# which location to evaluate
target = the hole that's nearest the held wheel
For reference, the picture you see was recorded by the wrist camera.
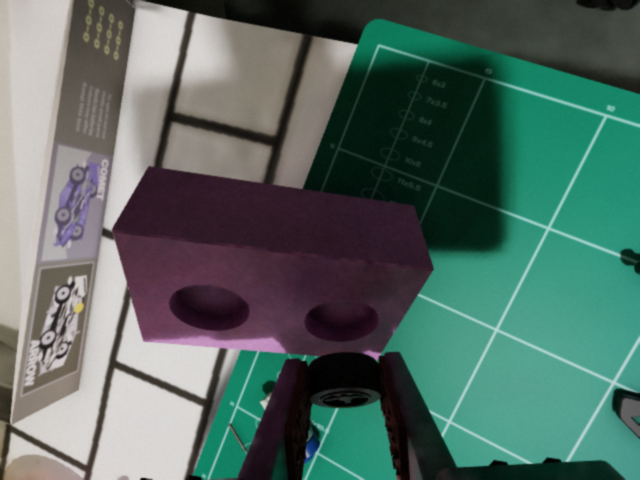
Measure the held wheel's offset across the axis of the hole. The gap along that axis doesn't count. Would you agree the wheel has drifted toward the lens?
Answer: No
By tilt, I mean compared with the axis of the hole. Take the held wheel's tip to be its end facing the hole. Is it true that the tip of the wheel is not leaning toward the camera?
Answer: No
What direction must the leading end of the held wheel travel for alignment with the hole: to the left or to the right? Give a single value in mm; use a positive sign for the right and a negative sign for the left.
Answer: 0.5
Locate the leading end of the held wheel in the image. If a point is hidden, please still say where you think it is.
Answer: (342, 365)
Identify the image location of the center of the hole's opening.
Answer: (341, 322)
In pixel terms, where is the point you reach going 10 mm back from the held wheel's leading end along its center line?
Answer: (345, 395)
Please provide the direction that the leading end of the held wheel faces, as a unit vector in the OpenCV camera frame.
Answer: [-0.03, -0.78, 0.63]
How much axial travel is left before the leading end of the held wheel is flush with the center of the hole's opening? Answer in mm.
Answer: 12.6 mm
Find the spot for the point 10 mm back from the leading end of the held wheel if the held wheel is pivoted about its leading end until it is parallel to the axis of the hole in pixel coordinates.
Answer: (344, 394)
